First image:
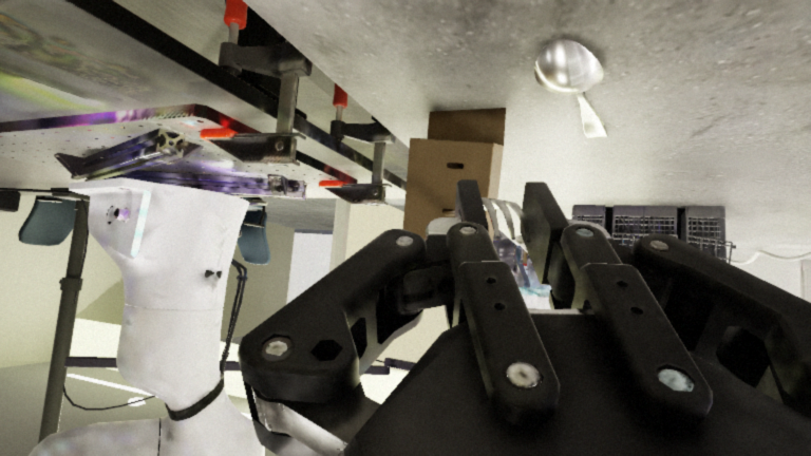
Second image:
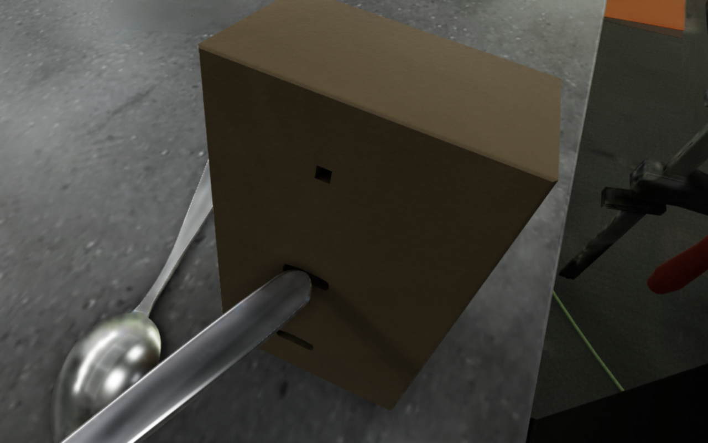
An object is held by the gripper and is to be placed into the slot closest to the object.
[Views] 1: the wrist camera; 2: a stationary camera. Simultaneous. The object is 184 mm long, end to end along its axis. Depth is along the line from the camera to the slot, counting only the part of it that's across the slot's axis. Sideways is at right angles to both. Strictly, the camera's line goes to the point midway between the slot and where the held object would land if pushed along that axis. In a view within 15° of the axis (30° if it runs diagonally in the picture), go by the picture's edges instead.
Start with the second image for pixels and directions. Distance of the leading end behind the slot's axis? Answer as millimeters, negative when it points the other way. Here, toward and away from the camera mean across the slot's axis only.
-2
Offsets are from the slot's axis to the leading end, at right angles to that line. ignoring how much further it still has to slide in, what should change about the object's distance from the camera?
make it farther
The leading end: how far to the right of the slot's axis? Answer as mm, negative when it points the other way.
0
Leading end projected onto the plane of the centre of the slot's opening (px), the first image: (449, 215)
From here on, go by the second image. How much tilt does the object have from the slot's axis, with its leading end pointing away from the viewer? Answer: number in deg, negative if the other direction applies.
-15
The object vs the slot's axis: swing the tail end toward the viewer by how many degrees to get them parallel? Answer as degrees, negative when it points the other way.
15
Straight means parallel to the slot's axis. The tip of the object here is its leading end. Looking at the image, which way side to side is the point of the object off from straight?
Right
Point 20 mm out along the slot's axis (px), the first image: (442, 214)
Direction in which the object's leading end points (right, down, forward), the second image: [0.70, -0.55, 0.46]
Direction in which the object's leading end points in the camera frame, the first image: [-0.02, 0.01, 1.00]
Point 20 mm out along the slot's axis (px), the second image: (266, 341)
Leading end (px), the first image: (449, 215)
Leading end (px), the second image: (307, 275)
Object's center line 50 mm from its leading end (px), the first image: (457, 212)
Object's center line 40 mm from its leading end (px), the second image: (162, 394)
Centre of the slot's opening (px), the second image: (305, 276)
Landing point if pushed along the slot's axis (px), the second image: (309, 272)
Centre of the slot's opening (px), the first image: (450, 212)
